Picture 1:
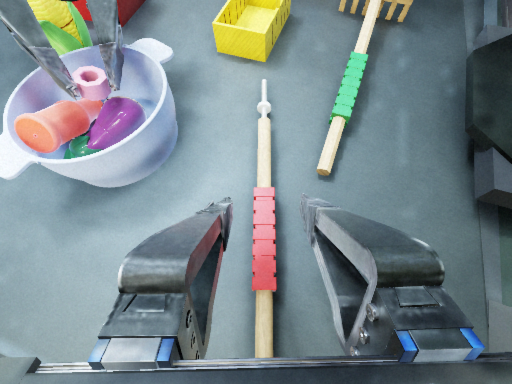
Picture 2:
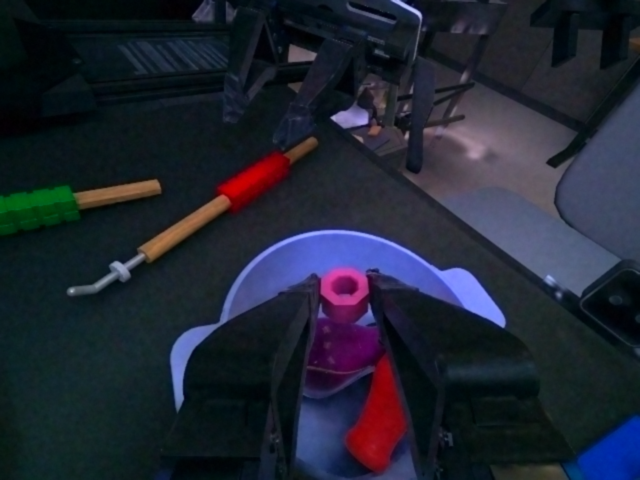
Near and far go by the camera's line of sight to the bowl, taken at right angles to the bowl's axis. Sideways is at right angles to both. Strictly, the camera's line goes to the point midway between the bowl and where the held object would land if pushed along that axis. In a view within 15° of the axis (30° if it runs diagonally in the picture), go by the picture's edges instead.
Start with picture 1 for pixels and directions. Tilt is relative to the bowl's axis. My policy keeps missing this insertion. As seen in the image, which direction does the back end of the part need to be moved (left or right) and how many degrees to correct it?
Left, 13 degrees

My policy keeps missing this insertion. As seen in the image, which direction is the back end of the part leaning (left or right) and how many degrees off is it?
Right, 13 degrees

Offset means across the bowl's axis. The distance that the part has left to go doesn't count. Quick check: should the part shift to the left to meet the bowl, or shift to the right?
It should shift to the left.

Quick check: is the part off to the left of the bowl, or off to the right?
It's off to the right.

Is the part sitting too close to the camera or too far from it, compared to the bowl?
Too close

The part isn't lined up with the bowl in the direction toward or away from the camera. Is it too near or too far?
Too near

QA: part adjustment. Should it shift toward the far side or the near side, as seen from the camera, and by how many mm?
Far side, 7.4 mm
